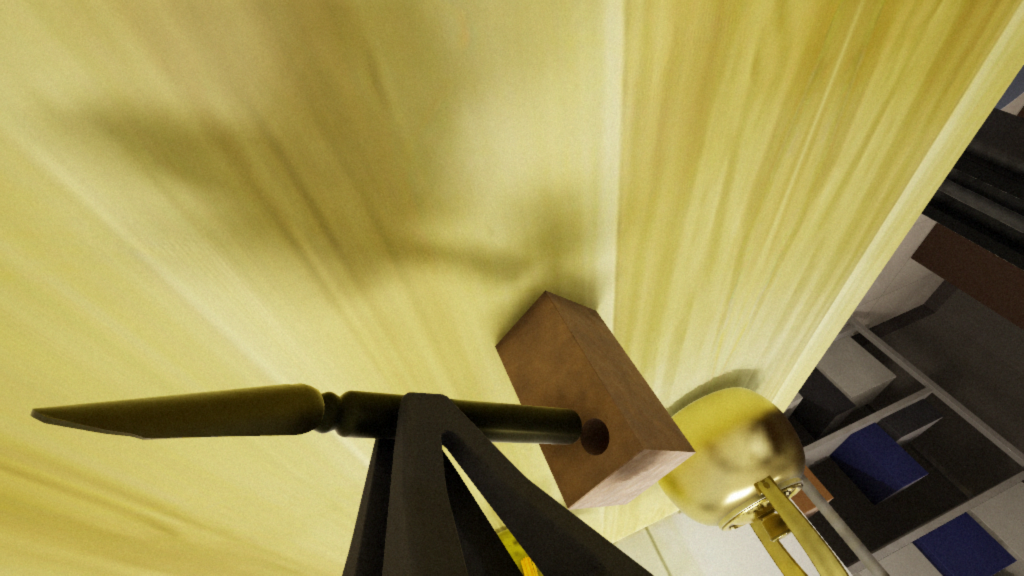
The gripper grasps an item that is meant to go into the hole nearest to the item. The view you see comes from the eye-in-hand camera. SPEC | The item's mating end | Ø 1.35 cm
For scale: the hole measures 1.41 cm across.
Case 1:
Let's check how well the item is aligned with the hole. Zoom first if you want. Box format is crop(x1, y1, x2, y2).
crop(470, 320, 640, 490)
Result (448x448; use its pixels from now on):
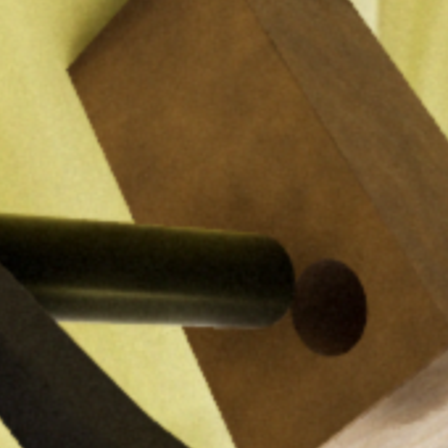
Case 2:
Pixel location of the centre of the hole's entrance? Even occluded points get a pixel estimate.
(328, 307)
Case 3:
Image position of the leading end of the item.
(261, 280)
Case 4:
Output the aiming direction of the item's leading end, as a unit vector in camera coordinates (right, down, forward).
[0.72, 0.23, 0.66]
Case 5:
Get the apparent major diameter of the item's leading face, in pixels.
95
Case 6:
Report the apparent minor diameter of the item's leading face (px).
71
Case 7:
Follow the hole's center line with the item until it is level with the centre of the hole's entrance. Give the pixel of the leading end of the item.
(306, 285)
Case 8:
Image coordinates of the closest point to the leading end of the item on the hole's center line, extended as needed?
(283, 303)
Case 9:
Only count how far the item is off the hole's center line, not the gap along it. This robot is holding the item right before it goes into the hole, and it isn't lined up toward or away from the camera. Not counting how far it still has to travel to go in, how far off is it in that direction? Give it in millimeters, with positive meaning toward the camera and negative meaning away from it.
-4 mm
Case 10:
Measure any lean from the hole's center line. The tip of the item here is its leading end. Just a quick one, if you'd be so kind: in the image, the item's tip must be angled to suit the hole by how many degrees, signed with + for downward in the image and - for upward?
+2°
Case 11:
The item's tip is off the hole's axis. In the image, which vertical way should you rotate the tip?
Down
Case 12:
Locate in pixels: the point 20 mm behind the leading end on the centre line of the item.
(170, 277)
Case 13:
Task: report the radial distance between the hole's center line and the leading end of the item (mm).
5
